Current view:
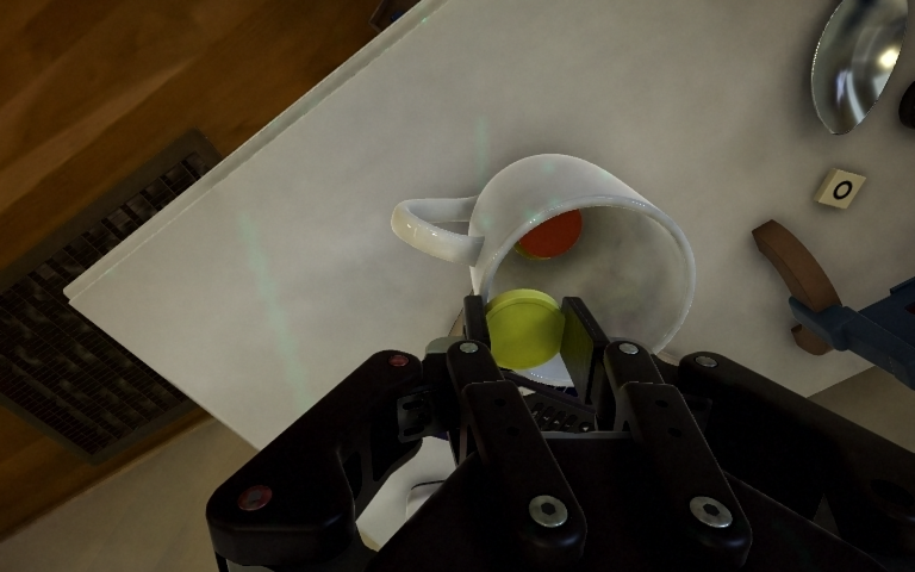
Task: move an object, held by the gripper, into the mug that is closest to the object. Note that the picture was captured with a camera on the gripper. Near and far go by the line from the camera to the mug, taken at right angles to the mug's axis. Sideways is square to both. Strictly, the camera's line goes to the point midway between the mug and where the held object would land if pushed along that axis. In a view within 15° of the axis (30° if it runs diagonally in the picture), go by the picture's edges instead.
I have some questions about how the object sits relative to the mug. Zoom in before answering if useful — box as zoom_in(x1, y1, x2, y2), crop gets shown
zoom_in(240, 0, 800, 560)
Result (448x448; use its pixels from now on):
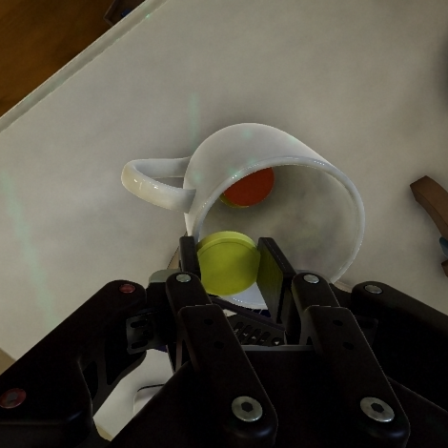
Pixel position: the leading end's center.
(224, 260)
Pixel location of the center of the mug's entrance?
(278, 242)
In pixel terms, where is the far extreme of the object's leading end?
(237, 285)
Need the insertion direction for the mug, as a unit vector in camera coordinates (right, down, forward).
[-0.06, -0.46, 0.88]
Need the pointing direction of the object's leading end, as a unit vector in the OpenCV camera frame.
[-0.03, -0.51, 0.86]
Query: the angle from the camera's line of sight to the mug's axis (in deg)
35 degrees
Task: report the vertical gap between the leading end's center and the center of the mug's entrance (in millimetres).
5.5 mm
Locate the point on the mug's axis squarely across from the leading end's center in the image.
(281, 248)
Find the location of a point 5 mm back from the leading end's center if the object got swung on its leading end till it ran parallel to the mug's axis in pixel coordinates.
(226, 266)
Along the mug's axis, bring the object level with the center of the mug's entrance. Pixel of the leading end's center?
(222, 254)
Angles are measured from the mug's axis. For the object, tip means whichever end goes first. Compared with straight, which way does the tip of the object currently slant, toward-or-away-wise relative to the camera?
Toward the camera
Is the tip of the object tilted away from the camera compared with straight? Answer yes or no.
no
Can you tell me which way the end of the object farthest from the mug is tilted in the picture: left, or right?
Left
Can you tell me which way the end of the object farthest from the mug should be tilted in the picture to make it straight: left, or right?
Right
